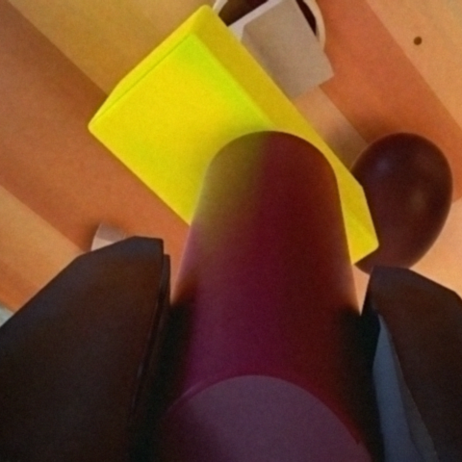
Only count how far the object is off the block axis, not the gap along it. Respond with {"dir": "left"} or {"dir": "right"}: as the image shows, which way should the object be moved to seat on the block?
{"dir": "left"}

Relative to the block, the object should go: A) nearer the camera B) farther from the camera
B

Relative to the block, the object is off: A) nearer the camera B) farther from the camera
A

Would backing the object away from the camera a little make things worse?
No
